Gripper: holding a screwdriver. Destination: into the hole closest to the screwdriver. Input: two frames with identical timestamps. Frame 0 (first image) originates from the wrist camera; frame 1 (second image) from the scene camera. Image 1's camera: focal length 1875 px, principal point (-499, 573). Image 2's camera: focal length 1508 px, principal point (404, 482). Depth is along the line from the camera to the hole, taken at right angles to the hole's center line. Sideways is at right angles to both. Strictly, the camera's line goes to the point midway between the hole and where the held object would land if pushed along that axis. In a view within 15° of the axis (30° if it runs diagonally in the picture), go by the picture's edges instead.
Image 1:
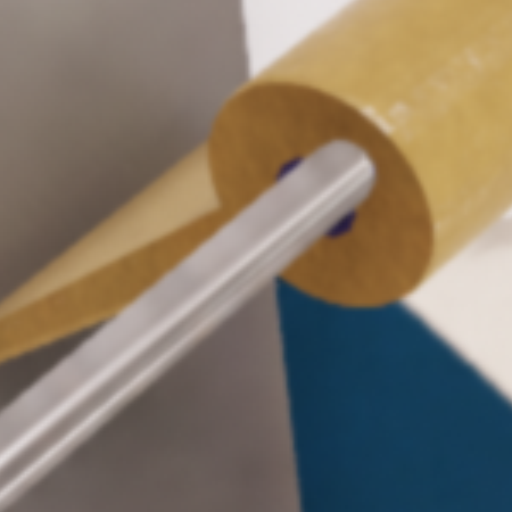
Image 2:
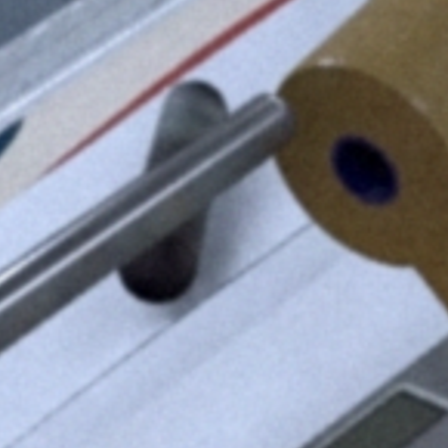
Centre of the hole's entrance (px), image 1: (315, 197)
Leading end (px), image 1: (351, 164)
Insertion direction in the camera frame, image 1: [0.77, -0.59, 0.23]
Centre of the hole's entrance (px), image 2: (364, 171)
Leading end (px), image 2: (279, 115)
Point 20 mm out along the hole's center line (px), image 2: (209, 331)
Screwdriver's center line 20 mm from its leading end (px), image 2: (91, 247)
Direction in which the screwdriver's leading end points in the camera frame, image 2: [0.59, -0.58, 0.57]
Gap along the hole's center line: 2.1 mm
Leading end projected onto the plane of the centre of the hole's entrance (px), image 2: (295, 100)
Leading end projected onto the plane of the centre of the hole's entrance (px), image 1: (373, 147)
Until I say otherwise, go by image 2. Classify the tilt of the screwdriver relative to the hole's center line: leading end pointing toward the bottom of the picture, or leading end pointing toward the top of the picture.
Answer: Down
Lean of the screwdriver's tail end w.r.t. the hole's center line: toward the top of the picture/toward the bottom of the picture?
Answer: Up
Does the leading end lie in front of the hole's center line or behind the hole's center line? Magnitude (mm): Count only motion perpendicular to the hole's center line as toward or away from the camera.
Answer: Behind, 0.3 mm
